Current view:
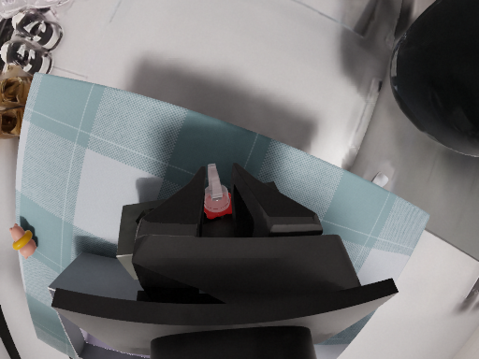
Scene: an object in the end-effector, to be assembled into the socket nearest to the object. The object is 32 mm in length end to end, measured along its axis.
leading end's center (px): (217, 206)
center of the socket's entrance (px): (205, 210)
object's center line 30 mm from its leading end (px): (213, 170)
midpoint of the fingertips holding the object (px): (218, 172)
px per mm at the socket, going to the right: 1.5
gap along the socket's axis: 0.7 mm
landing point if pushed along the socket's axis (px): (217, 206)
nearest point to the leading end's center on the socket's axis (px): (205, 209)
